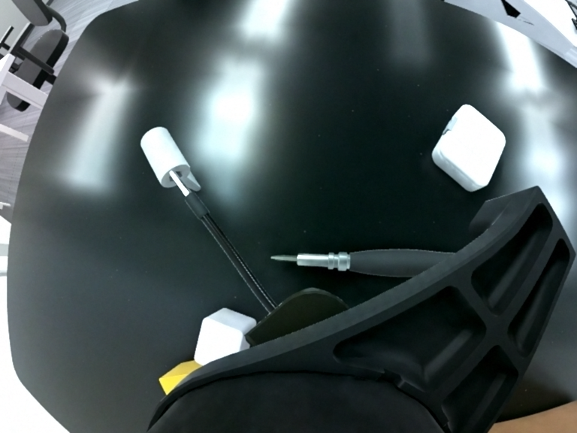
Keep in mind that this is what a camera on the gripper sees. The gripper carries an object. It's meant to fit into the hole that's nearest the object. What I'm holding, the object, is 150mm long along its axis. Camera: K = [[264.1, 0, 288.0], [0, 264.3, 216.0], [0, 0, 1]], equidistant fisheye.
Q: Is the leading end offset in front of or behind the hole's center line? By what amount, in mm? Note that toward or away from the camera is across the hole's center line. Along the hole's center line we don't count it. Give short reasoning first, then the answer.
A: Leading end at (171, 171), hole at (175, 176)
Gap along the axis ≈ 0.5 mm
Pushed straight in, it lands at (171, 171)
Its miss has a component of 6.7 px toward the viewer
Scale that way ≈ 0.88 px/mm
Offset = 6.7 / 0.88 = 7.6 mm
Answer: in front, 7.6 mm

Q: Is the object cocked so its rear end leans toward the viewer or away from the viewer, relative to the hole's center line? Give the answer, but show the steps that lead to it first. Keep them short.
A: Leading end at (171, 171)
50 mm back along its center line: (219, 237)
If it were straight, that would be at (214, 242)
The difference has a component of 0.9 px toward the viewer
At about 0.51 px/mm, that's 0.9 / 0.51 = 1.8 mm
Its rear end leans asin(1.8 / 50) = 2° that way, so its leading end points away from the viewer
Answer: toward

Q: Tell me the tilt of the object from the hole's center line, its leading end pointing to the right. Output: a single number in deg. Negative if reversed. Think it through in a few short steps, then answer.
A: Leading end at (171, 171)
50 mm back along its center line: (219, 237)
If it were straight, that would be at (214, 242)
The difference has a component of 6.8 px to the right
At about 1.92 px/mm, that's 6.8 / 1.92 = 3.5 mm
Its rear end leans asin(3.5 / 50) = 4° that way, so its leading end points to the left
Answer: -4
